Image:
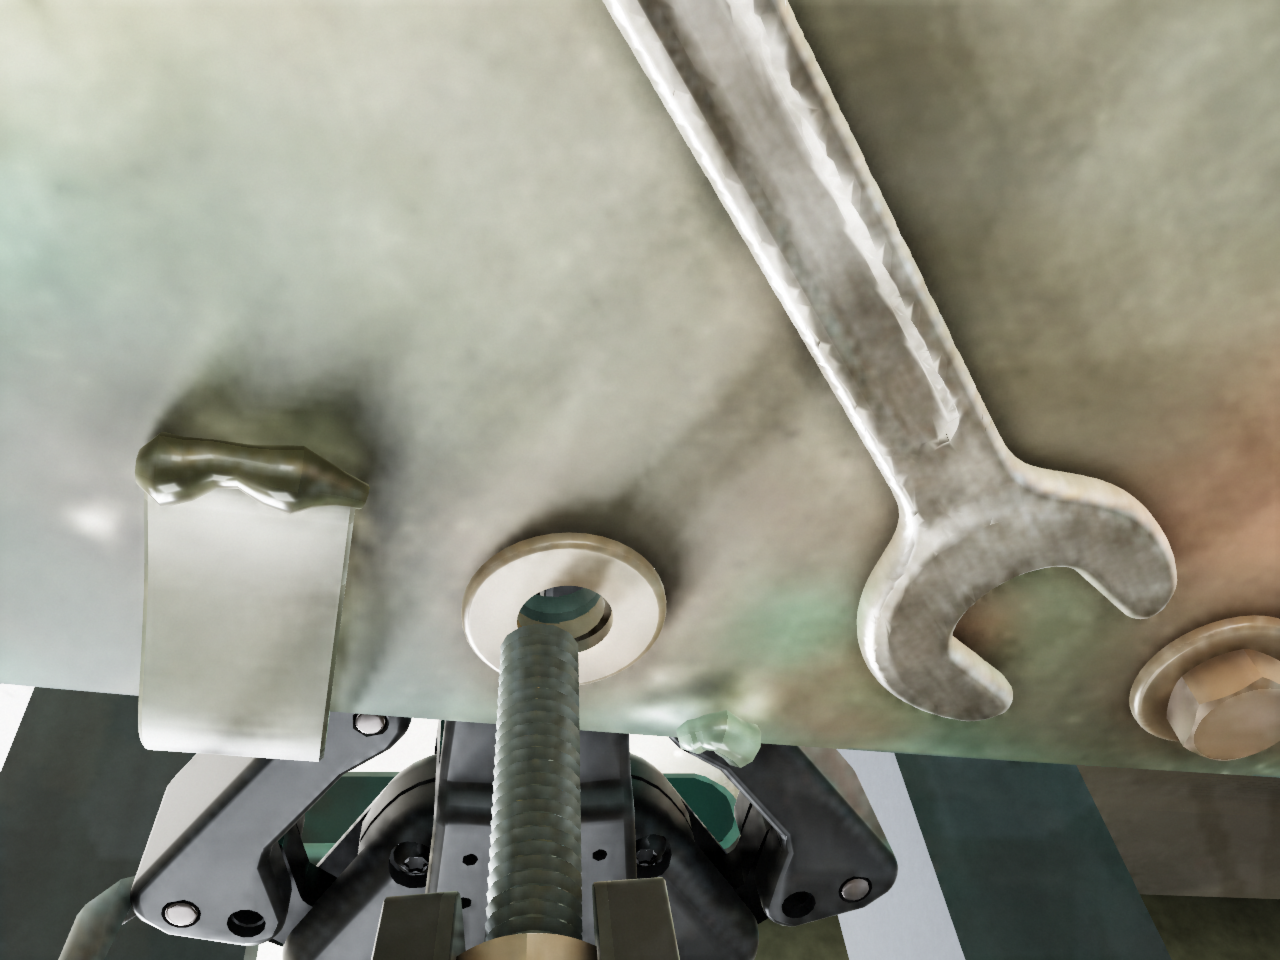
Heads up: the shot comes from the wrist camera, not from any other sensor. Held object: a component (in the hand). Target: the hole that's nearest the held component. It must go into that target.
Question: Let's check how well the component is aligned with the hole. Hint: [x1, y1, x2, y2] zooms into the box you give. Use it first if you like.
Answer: [370, 510, 820, 960]
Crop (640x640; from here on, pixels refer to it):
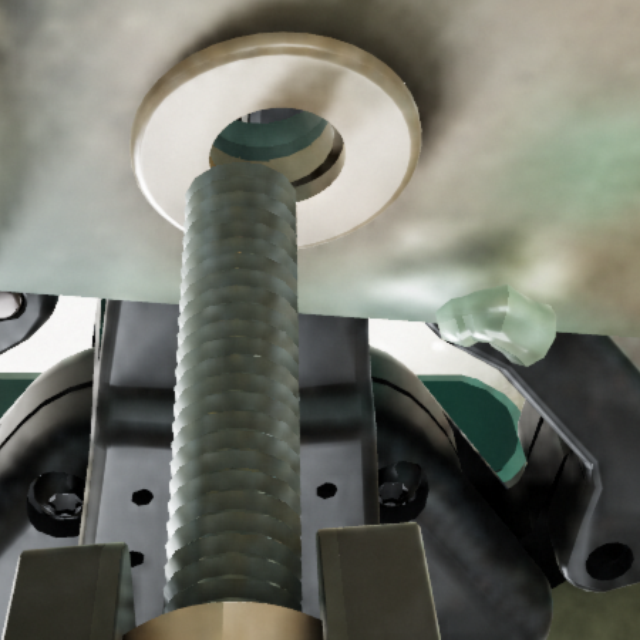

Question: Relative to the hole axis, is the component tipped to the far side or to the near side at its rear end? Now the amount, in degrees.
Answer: 1.0 deg to the far side

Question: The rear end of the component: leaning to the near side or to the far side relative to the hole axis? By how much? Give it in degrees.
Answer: 1.0 deg to the far side

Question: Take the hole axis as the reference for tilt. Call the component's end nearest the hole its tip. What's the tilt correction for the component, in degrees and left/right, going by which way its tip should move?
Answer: 2.9° left

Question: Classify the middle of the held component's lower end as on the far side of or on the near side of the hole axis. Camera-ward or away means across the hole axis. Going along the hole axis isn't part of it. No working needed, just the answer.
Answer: far side

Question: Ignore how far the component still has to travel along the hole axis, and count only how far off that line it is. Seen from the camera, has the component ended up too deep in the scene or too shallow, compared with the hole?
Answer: Too deep
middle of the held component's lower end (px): x=241, y=193
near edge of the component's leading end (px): x=238, y=154
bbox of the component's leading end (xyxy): [185, 155, 296, 230]
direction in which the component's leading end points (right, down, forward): [-0.05, -0.63, 0.78]
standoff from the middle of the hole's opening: 1.5 mm
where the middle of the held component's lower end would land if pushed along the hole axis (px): x=240, y=180
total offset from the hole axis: 4.0 mm
